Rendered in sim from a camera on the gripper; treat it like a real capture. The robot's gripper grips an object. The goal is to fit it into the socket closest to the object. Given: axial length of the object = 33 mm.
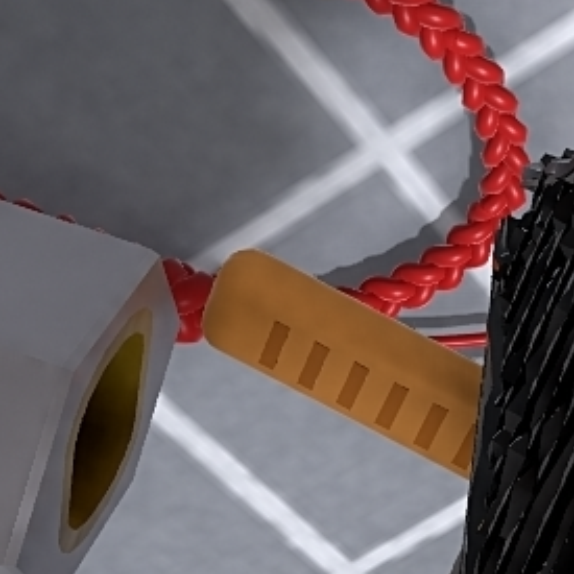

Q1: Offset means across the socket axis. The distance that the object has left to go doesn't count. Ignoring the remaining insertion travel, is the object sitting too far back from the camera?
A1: Yes.
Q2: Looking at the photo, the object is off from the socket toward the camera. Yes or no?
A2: No
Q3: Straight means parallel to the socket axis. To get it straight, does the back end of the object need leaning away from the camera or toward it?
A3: Toward the camera
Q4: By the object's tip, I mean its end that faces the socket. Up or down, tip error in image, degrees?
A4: Up 9°
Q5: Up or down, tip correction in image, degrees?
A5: Down 9°
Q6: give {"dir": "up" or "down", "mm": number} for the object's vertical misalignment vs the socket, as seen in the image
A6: {"dir": "up", "mm": 9.9}
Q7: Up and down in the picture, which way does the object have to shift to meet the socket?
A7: Down
